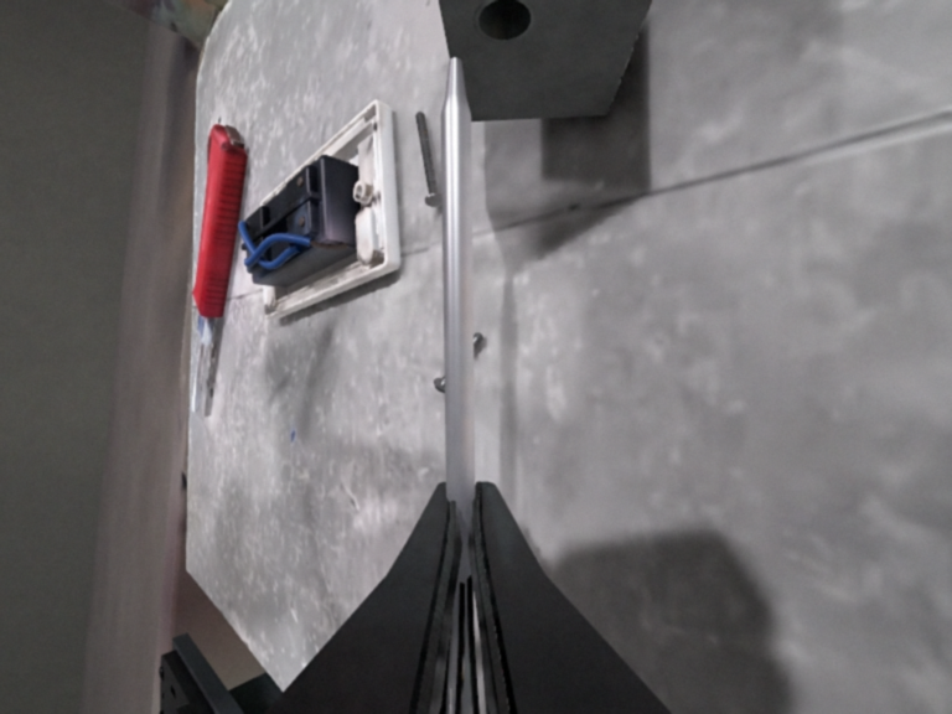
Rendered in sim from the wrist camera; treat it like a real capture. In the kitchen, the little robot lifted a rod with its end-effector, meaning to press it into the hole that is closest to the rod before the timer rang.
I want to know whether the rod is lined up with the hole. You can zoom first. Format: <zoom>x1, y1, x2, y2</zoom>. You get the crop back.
<zoom>350, 0, 590, 240</zoom>
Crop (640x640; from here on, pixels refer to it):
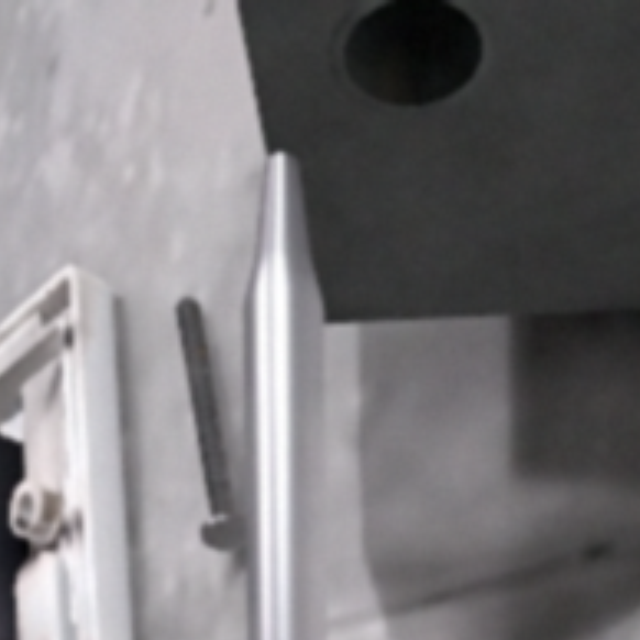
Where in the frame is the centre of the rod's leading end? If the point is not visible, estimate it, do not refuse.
(281, 163)
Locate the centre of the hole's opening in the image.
(412, 55)
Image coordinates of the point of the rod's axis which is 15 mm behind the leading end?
(284, 379)
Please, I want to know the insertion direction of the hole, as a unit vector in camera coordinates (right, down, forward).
[-0.01, -1.00, 0.02]
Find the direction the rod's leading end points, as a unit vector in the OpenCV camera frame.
[-0.01, -1.00, -0.05]
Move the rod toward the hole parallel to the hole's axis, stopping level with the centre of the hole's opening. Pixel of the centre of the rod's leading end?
(280, 59)
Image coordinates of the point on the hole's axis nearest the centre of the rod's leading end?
(413, 159)
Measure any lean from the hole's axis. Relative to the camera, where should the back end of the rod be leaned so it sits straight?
Toward the camera
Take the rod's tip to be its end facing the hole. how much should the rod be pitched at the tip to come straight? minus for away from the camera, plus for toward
-4°
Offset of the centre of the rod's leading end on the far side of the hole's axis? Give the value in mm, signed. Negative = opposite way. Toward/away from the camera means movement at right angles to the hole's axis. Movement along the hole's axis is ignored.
0
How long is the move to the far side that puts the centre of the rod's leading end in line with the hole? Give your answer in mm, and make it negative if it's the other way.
0
